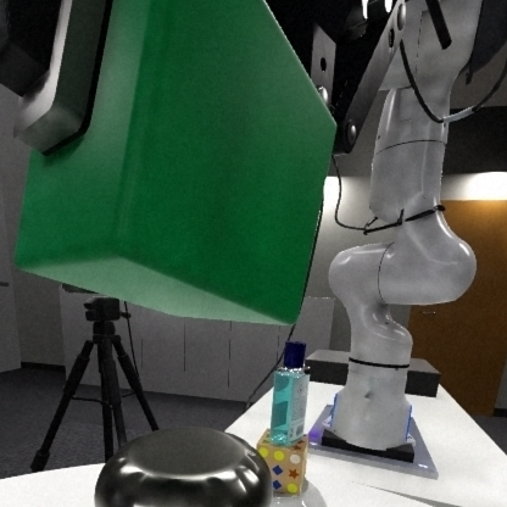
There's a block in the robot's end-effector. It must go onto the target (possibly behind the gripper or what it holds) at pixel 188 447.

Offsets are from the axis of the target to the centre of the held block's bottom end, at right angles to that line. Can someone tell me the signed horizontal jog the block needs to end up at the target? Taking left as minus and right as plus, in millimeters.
+6.8 mm
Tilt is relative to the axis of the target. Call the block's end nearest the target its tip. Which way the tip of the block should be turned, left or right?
It should be turned to the right.
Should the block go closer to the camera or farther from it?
Closer
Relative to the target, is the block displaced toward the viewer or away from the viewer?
Away from the viewer
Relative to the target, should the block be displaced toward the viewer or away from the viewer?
Toward the viewer
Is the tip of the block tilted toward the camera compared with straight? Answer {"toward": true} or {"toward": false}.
{"toward": true}
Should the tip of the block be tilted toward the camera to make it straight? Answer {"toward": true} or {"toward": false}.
{"toward": false}
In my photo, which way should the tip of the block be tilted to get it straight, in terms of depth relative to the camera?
Away from the camera
